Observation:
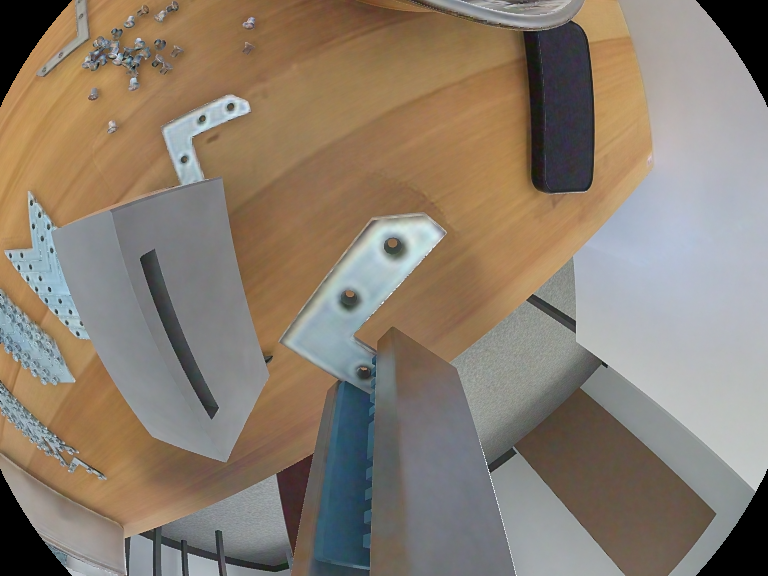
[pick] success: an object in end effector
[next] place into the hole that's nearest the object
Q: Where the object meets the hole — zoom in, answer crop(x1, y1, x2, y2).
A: crop(50, 126, 500, 576)
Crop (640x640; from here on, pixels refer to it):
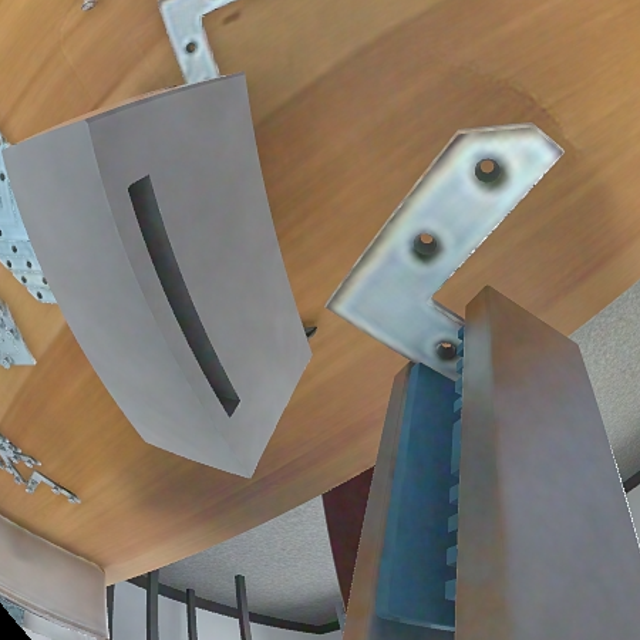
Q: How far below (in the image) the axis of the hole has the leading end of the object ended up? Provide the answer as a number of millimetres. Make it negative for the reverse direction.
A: -4.4
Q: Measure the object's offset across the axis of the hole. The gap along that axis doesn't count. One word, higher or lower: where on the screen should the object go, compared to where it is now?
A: lower
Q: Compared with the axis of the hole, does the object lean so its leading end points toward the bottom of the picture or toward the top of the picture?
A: Down
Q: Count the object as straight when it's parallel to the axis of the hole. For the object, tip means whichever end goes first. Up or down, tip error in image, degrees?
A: Down 5°
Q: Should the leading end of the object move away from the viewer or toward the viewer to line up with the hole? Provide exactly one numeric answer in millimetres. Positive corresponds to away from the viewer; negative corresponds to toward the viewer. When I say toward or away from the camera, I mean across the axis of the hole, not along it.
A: -6.8
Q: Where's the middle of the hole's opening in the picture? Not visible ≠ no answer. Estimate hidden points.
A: (186, 314)
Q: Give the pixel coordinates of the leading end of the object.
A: (325, 304)
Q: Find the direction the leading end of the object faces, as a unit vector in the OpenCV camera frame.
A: [-0.99, 0.09, 0.07]
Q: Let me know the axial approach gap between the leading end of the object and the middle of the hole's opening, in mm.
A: 26.9 mm
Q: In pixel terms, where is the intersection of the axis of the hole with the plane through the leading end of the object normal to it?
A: (307, 328)
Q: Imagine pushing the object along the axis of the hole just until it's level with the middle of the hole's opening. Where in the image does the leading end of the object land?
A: (210, 295)
